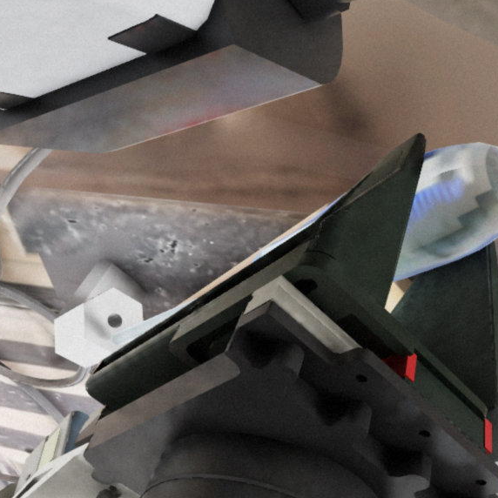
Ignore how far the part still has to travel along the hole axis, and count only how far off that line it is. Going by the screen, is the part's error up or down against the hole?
The error is down on the screen.
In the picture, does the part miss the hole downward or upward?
It misses downward in the picture.
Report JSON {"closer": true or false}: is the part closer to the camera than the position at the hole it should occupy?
{"closer": true}
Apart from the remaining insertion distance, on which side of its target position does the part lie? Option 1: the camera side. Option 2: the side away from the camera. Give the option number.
1
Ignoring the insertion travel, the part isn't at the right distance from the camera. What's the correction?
Move it farther from the camera.
